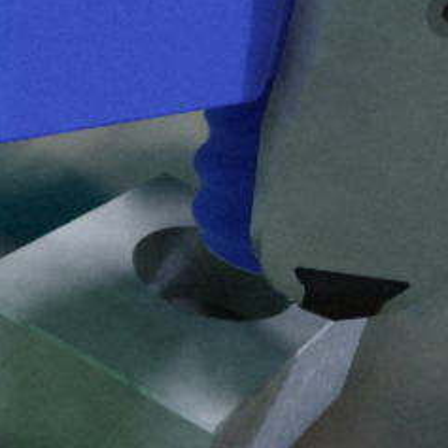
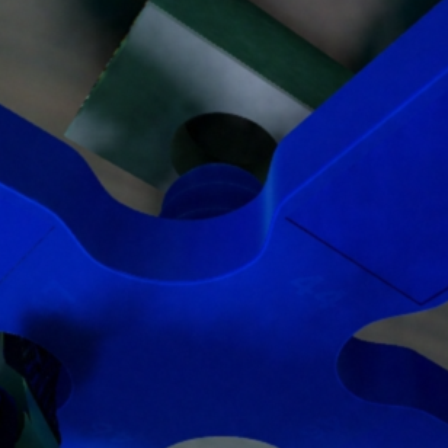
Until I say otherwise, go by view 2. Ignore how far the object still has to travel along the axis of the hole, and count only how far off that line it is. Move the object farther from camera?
No
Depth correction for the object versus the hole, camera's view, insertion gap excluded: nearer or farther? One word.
nearer
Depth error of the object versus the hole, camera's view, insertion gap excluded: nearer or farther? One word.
farther
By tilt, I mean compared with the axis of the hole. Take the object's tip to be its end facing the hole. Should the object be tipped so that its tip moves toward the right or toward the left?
Its tip should move toward the right.
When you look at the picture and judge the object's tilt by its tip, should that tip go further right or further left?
The tip should go further right.
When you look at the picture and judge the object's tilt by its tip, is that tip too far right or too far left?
The tip is too far left.
